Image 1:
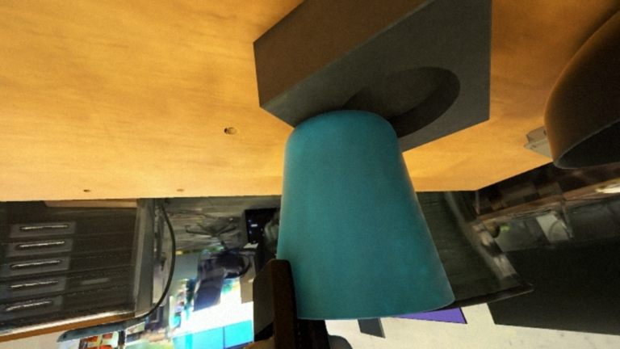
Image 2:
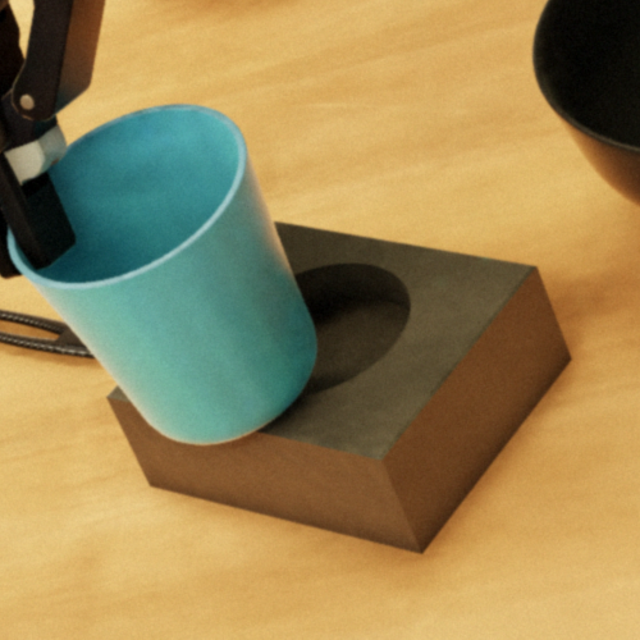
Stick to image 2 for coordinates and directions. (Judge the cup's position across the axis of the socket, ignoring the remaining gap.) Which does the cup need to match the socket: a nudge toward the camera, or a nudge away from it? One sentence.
It needs a nudge away from the camera.
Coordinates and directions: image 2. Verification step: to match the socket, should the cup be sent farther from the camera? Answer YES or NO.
YES
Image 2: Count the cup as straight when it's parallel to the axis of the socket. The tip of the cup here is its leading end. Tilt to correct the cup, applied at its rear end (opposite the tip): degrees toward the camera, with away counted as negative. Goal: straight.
-3.2°
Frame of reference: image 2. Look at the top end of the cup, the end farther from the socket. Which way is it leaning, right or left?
Left
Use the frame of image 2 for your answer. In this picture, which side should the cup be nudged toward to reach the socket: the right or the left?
It should be nudged toward the right.
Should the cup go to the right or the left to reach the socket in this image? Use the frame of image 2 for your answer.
The right
